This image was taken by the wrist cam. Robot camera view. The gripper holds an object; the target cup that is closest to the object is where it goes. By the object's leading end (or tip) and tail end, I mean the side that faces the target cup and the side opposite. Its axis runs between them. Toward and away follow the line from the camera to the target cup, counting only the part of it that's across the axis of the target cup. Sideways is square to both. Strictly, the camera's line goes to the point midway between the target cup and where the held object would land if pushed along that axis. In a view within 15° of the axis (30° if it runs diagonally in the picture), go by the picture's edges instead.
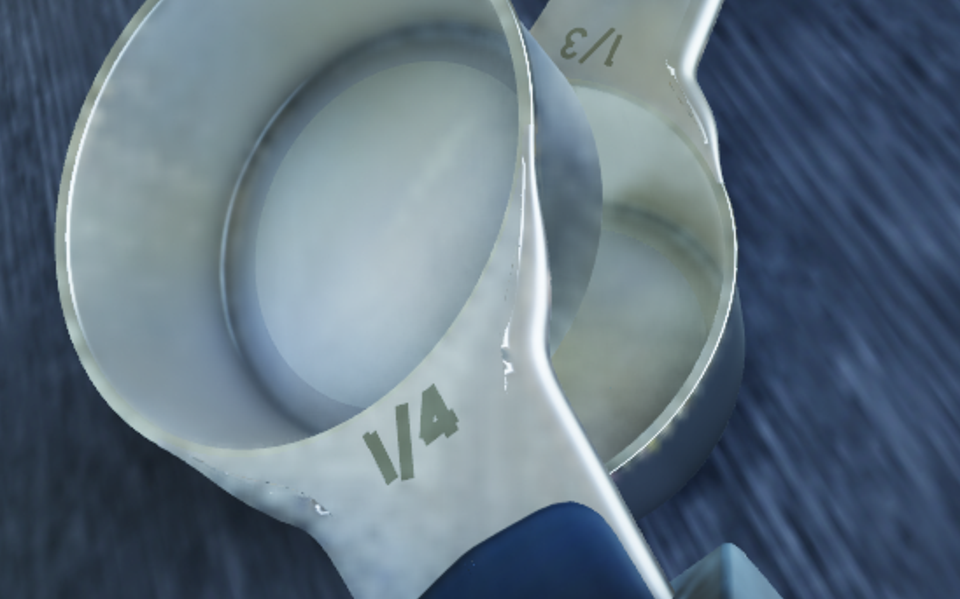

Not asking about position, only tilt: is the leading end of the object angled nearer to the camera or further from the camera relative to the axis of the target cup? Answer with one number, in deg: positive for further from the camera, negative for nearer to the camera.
+6
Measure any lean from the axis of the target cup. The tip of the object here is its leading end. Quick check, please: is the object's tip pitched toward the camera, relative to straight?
No
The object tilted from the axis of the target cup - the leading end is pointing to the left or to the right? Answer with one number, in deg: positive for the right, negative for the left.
+13
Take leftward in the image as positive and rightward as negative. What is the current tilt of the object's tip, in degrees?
-13°
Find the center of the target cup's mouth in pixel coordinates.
(488, 278)
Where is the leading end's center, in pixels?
(401, 232)
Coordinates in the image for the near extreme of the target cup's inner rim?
(632, 443)
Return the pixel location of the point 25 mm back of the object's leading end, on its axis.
(266, 167)
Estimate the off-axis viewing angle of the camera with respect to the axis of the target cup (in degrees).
36 degrees
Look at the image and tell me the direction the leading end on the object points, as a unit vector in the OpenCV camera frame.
[0.43, 0.20, 0.88]
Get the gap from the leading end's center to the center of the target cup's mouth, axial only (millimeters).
15 mm
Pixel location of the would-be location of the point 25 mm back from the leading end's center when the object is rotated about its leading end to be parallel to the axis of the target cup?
(294, 113)
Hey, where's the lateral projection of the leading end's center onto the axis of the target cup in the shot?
(442, 221)
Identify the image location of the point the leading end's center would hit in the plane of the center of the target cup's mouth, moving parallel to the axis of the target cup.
(450, 287)
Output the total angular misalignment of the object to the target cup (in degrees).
15 degrees
